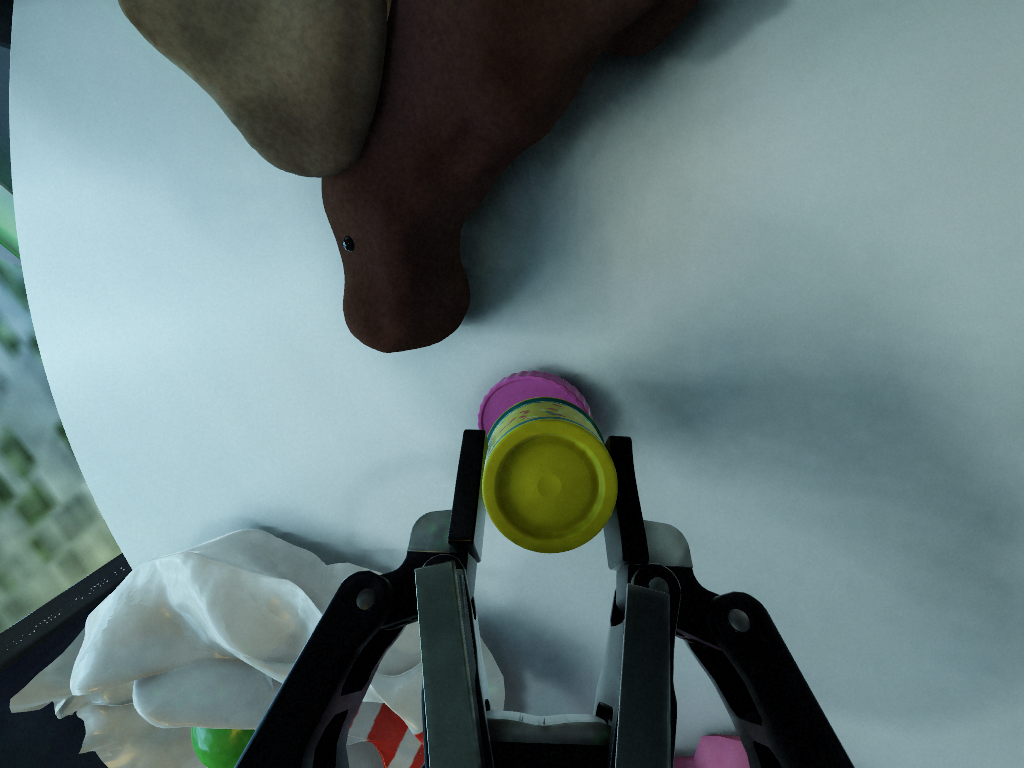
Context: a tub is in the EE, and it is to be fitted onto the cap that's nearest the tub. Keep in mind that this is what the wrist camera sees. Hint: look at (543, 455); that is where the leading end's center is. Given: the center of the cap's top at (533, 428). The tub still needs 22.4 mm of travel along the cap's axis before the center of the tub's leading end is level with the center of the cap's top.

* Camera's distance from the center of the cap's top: 17.9 cm
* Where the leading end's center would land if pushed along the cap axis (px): (554, 427)
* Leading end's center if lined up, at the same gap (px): (519, 455)

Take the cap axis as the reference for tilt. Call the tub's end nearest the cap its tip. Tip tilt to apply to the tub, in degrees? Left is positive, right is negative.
-4°

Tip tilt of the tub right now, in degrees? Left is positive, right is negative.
+4°

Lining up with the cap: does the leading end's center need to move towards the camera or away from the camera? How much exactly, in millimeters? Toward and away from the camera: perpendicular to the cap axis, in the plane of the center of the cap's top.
Away, 5.0 mm

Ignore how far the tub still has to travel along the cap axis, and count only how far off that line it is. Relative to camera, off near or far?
Near

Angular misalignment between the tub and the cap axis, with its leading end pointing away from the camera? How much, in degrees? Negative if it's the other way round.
27

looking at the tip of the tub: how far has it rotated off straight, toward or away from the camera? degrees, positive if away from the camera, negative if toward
+27°
